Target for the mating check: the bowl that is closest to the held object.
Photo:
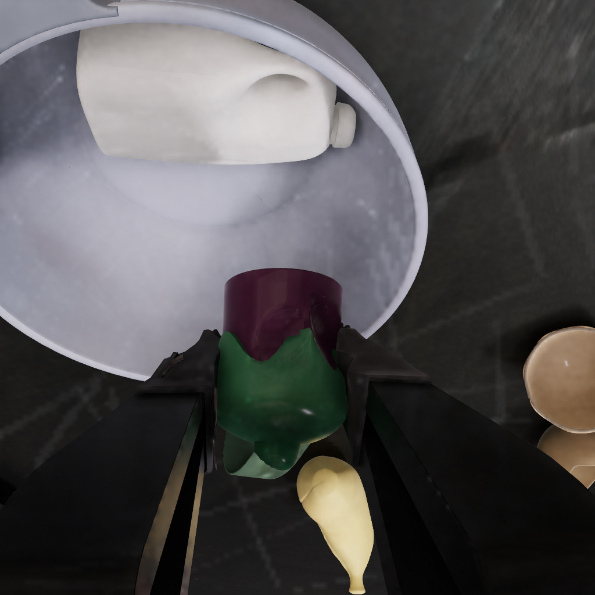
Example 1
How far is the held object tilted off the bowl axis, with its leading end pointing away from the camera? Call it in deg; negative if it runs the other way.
-23

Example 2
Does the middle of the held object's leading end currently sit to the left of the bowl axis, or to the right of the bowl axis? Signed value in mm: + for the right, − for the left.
+24

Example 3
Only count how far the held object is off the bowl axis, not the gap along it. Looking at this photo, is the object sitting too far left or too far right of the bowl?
It's sitting too far right.

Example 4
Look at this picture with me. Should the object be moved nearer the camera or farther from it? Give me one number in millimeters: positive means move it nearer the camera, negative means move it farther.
-6 mm

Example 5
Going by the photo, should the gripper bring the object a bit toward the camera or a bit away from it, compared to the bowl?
A bit away from the camera, 6 mm.

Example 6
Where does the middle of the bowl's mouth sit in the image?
(185, 249)

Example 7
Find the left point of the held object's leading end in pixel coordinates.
(223, 283)

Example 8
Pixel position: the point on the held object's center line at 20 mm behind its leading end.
(280, 373)

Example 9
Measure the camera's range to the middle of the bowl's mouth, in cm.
16.3 cm

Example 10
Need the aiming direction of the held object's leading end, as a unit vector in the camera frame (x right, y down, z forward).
[0.02, -0.94, 0.33]

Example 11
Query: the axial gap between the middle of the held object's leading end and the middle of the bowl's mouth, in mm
17

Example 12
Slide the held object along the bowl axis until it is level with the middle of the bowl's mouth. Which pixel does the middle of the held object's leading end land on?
(283, 238)

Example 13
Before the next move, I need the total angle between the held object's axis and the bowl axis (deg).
23
